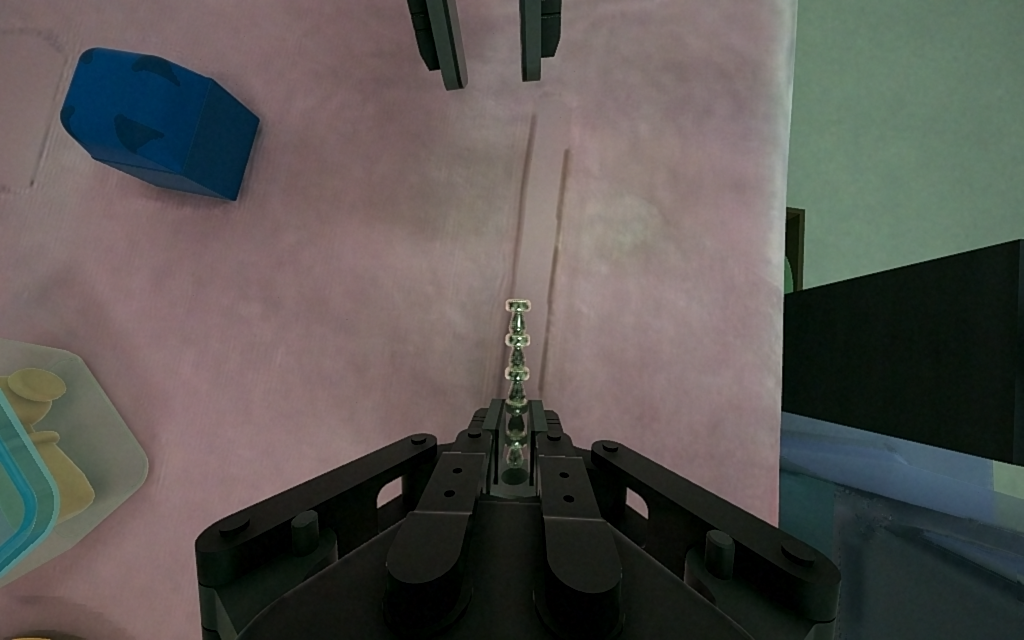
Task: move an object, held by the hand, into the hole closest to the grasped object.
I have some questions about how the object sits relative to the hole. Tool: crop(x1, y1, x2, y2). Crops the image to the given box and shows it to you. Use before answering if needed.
crop(420, 380, 580, 540)
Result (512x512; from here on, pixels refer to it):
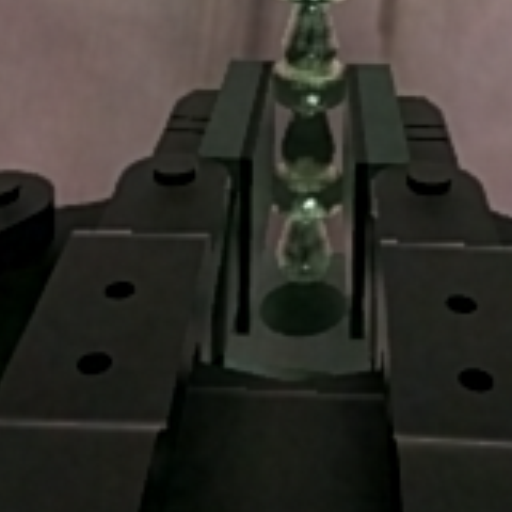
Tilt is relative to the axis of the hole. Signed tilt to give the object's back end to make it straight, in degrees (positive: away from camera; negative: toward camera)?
-3°
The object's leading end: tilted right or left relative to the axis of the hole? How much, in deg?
5° left
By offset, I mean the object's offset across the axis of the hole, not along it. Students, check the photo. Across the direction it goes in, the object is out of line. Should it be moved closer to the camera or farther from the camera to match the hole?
Closer
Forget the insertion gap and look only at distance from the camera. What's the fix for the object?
Move it toward the camera.
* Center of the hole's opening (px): [303, 307]
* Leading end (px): [303, 272]
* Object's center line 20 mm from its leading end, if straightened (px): [293, 150]
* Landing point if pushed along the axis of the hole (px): [304, 285]
